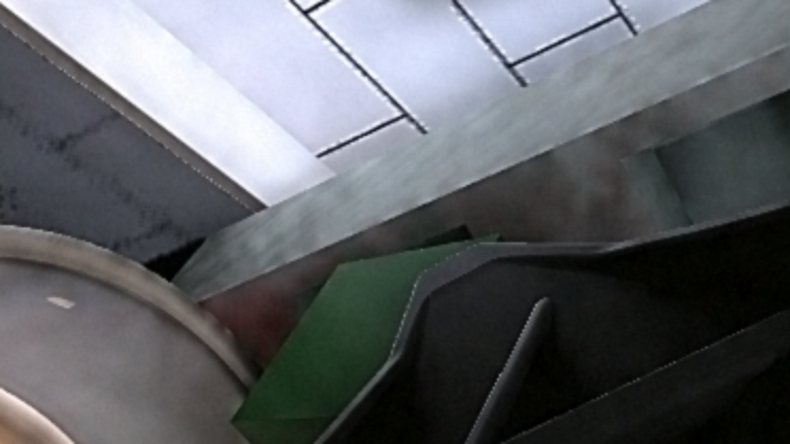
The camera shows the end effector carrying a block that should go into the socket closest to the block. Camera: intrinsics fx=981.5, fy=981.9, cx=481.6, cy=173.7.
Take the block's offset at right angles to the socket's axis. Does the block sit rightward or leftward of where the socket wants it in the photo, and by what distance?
Rightward, 5.5 mm
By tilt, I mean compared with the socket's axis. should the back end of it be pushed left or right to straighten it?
right
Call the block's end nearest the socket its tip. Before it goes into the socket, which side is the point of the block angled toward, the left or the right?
It's angled toward the right.
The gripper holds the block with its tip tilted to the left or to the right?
The tip is tilted to the right.
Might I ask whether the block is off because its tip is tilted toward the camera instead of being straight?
Yes
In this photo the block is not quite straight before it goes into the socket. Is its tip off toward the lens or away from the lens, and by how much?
Toward the lens, 16.5°
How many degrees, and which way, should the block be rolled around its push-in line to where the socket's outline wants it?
1.7° counterclockwise.
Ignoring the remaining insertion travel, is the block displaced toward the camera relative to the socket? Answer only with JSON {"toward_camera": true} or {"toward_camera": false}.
{"toward_camera": true}
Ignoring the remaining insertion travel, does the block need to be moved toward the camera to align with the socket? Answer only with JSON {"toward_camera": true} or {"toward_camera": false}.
{"toward_camera": false}
